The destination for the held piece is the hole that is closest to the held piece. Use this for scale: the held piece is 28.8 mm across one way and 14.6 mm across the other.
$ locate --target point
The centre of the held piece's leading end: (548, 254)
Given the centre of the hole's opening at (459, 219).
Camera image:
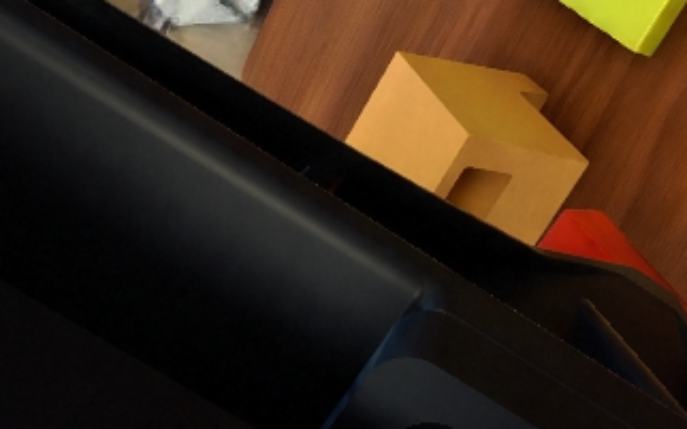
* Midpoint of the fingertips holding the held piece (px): (601, 343)
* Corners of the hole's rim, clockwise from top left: (465, 165), (514, 174), (454, 266), (403, 265)
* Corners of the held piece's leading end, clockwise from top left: (564, 205), (601, 207), (533, 298), (493, 303)
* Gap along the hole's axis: 30.3 mm
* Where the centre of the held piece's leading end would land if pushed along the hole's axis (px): (482, 175)
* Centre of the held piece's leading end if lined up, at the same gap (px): (521, 302)

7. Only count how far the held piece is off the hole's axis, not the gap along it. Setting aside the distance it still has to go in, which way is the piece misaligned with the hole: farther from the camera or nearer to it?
Nearer

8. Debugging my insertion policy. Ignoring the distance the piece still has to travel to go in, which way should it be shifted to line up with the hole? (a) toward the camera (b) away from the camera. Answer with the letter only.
b

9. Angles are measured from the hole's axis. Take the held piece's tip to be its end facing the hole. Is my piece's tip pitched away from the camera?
No.

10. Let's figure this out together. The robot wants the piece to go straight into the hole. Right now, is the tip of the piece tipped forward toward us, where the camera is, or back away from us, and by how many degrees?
Forward toward us, 5.6 degrees.

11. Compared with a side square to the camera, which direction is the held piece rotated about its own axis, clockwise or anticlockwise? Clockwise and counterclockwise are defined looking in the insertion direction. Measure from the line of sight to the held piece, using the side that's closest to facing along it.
Anticlockwise

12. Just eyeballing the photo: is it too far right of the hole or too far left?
It's too far right.

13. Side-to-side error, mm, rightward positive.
11.2 mm
